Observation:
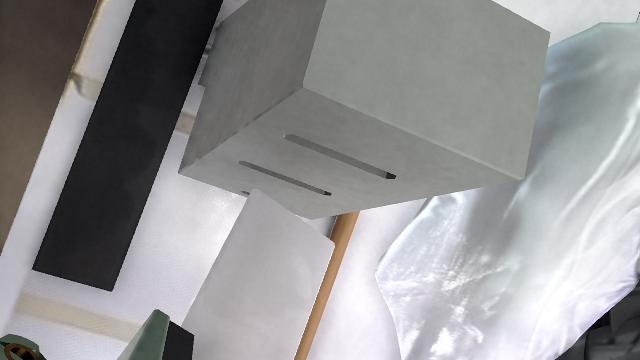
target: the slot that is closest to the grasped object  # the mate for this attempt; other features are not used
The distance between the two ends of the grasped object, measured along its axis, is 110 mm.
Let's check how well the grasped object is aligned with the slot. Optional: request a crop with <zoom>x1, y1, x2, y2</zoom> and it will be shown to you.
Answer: <zoom>130, 30, 460, 360</zoom>
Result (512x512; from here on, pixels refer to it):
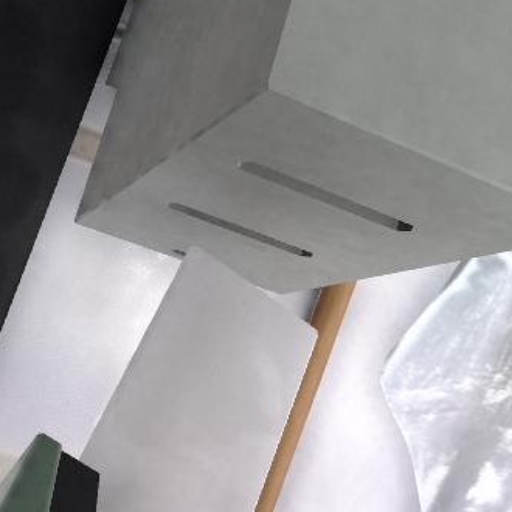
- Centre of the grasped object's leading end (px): (255, 291)
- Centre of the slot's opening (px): (241, 230)
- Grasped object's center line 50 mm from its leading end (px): (171, 483)
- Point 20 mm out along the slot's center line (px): (218, 312)
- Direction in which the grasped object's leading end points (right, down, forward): [0.29, -0.68, 0.67]
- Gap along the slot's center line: 14.1 mm
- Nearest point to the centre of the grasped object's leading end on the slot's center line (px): (225, 288)
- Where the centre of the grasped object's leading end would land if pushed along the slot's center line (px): (271, 232)
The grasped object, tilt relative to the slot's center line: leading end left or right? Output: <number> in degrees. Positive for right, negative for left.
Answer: 7
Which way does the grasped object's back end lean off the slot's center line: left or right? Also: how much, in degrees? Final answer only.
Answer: Left, 7°
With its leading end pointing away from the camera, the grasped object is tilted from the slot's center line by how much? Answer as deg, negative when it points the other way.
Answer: 27
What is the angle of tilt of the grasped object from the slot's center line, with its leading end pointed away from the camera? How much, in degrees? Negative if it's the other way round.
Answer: 27
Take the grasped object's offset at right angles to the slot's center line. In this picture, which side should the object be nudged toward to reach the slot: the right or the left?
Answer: It should be nudged toward the left.
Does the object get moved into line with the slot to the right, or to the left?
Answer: left
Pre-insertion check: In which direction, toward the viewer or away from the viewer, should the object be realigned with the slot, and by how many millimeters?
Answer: Away from the viewer, 5.7 mm
